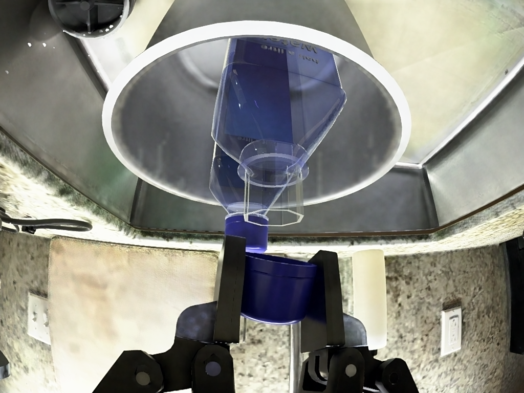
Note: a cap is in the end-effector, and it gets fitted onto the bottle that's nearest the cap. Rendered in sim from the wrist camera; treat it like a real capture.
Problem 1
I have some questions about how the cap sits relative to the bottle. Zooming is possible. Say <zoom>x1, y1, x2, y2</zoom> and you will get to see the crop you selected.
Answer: <zoom>180, 170, 340, 330</zoom>
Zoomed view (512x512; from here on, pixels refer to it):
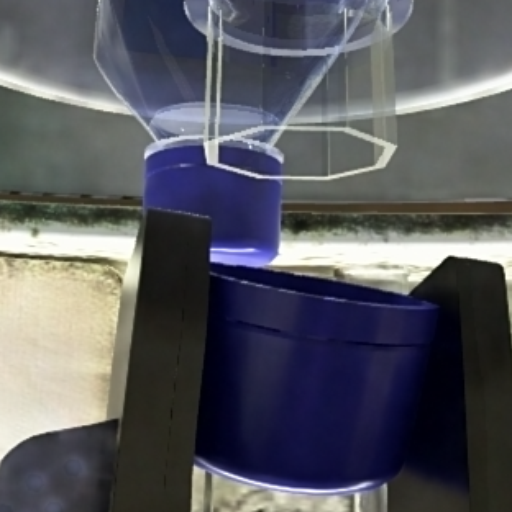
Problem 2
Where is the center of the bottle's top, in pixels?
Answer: (298, 155)
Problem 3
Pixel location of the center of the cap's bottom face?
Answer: (310, 284)
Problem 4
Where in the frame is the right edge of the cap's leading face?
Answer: (437, 304)
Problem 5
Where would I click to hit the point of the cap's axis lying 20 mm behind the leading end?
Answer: (281, 439)
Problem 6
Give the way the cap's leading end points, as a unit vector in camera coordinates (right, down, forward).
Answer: [0.18, -0.97, 0.16]
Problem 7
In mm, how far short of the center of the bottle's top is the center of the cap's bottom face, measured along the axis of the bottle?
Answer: 17 mm
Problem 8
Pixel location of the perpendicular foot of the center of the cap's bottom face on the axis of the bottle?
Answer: (297, 287)
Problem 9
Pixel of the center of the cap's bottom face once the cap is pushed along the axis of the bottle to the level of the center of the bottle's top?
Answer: (310, 147)
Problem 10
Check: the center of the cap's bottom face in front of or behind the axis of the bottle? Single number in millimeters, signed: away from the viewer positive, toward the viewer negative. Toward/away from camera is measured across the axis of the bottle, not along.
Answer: -4
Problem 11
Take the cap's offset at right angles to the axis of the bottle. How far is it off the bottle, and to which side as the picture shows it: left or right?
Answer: 2 mm to the right
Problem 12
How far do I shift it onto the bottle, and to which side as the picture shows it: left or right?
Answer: 2 mm to the left
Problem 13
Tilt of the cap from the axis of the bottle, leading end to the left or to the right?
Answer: right
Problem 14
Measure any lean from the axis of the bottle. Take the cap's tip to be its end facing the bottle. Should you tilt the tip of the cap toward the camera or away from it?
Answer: away
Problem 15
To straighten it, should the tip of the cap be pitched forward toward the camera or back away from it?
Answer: The tip should be pitched back away from the camera.
